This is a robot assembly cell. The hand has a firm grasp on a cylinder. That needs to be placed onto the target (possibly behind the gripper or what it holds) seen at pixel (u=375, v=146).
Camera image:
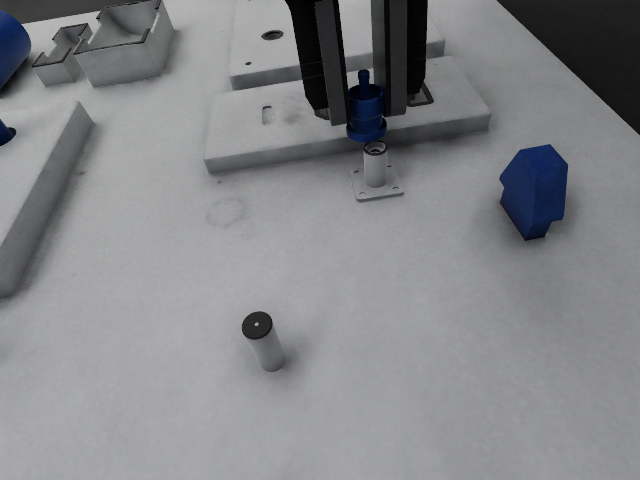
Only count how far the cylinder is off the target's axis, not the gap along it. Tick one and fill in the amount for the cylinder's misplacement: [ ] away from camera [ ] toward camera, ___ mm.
Away from camera, 7.3 mm
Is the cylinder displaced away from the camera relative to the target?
Yes
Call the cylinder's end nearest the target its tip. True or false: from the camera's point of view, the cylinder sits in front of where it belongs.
False
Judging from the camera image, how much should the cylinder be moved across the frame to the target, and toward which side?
2.9 mm toward the right
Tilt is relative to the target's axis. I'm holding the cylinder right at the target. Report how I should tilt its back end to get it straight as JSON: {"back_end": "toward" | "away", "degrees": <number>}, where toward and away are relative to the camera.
{"back_end": "toward", "degrees": 4}
